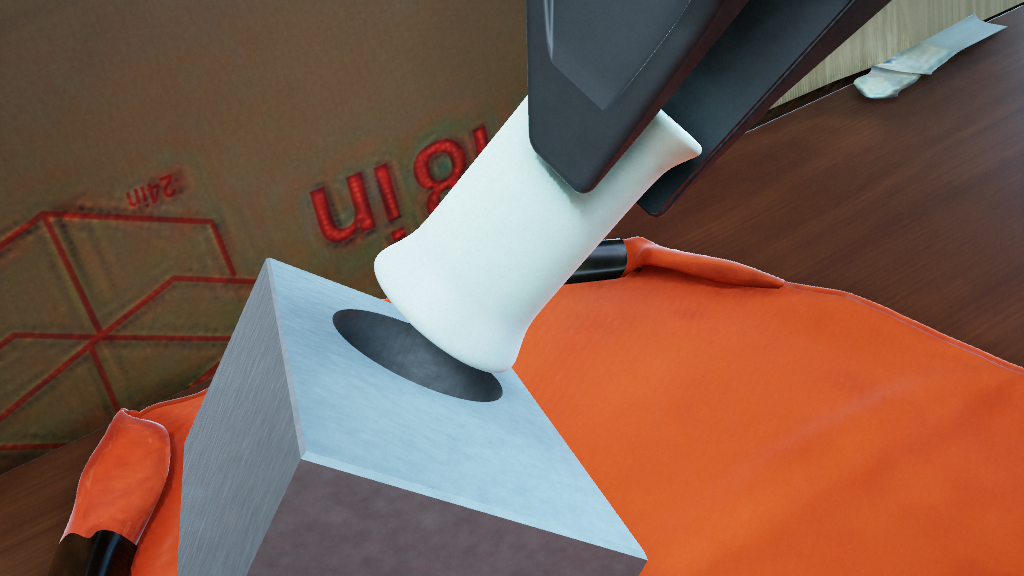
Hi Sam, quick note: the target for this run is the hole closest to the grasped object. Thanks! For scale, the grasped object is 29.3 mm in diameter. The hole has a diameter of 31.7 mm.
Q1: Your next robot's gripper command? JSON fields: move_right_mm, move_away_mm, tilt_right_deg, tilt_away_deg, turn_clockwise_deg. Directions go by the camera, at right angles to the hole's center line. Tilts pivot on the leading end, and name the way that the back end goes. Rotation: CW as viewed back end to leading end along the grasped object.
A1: {"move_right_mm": -0.6, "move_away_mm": -0.3, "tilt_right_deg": -14, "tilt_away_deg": 6, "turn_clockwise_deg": 0}

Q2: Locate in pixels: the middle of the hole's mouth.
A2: (419, 353)

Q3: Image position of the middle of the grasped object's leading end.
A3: (441, 314)

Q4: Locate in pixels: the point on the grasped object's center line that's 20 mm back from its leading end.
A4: (516, 226)

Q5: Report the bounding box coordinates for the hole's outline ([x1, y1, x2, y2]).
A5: [332, 309, 502, 401]

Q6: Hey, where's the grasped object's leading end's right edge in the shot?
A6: (508, 367)

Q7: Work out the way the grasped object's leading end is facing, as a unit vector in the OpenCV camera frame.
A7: [-0.63, 0.73, 0.25]

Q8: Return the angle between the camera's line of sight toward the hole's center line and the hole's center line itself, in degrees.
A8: 74

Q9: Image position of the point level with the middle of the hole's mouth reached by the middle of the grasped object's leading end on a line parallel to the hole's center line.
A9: (422, 354)

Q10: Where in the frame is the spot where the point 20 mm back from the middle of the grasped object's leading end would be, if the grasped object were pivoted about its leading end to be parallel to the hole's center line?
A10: (493, 209)

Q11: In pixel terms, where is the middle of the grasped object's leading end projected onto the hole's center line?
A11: (438, 313)

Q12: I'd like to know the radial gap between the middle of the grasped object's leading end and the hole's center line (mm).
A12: 0.7
